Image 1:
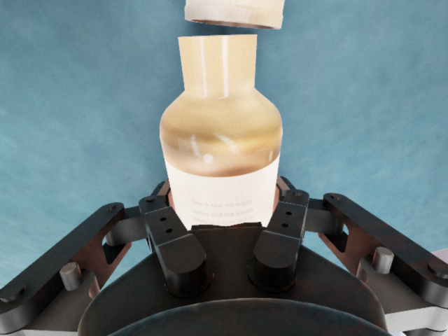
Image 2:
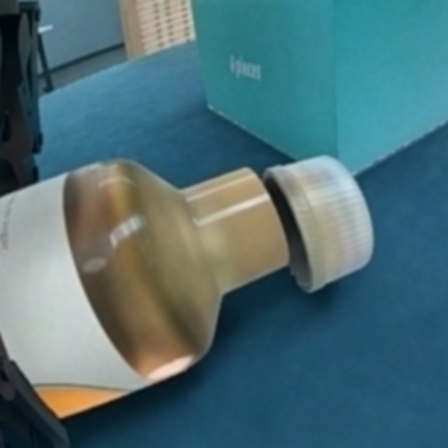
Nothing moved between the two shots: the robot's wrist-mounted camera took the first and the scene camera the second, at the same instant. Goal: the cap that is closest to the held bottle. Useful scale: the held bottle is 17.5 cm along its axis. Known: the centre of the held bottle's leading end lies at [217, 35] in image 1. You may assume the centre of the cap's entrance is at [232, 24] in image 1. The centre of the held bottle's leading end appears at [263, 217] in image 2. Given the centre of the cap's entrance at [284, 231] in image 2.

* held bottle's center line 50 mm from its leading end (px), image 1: [221, 139]
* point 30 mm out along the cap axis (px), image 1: [226, 95]
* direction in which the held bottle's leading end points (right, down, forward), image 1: [-0.03, -0.83, -0.56]
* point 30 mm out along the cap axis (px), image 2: [194, 261]
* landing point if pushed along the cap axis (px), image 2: [276, 213]
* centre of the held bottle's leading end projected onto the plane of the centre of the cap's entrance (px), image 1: [218, 22]
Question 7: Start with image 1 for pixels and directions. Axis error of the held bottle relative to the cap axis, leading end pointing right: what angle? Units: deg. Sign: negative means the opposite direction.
-6
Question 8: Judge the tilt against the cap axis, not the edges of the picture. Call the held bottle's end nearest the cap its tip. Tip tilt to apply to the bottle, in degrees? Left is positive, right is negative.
-6°
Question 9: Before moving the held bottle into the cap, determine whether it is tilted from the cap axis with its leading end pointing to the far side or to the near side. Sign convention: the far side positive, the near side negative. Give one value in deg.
-1
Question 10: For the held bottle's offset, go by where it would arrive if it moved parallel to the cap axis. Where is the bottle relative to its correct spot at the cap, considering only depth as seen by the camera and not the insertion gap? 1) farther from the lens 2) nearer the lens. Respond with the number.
2
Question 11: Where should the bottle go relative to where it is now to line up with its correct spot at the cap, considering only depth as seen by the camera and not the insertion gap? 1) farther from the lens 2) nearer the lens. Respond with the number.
1
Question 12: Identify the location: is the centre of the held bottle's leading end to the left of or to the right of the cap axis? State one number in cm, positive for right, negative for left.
-0.63
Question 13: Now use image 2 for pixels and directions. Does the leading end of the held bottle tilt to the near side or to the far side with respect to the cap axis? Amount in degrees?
far side, 4°
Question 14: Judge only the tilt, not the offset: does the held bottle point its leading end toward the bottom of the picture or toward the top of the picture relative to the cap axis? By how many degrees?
up, 4°
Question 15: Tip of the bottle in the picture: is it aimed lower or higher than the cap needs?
higher
